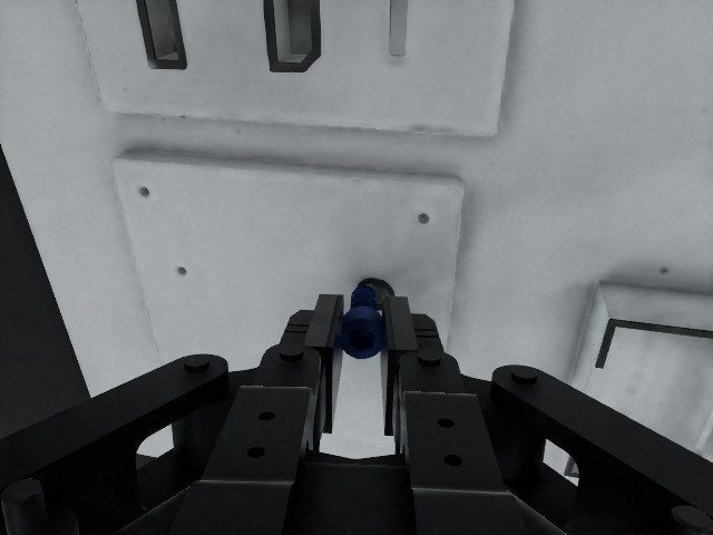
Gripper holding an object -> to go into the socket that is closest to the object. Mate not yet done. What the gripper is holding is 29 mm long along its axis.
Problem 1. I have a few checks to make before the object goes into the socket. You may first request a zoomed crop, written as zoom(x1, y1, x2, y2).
zoom(300, 240, 430, 370)
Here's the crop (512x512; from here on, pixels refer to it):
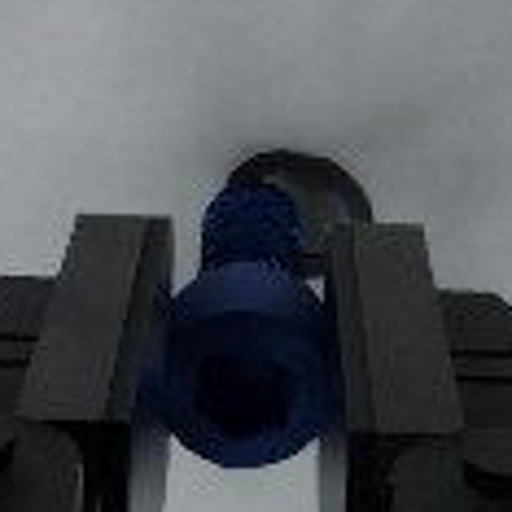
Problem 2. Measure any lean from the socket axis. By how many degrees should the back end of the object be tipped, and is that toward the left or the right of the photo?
8°, toward the left.
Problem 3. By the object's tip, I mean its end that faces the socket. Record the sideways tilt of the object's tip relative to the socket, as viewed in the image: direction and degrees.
Left, 8°
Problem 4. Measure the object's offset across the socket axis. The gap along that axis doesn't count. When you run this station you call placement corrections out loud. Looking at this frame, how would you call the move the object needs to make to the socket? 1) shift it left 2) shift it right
2
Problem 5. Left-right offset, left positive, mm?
3.3 mm
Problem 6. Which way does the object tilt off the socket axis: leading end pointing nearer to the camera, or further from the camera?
further
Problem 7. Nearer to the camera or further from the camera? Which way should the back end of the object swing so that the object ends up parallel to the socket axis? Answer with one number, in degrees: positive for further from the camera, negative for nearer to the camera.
13
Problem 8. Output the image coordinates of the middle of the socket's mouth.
(297, 216)
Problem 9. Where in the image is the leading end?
(252, 223)
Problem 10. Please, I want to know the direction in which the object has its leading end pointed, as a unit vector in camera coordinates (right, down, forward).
[0.03, -0.37, 0.93]
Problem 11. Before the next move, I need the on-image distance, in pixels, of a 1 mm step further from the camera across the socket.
9.8
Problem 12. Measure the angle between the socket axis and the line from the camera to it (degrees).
36
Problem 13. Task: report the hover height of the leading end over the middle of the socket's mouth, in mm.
1.9
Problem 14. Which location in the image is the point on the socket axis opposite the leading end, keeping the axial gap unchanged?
(293, 229)
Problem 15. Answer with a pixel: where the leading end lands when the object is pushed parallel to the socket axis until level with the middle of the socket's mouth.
(257, 210)
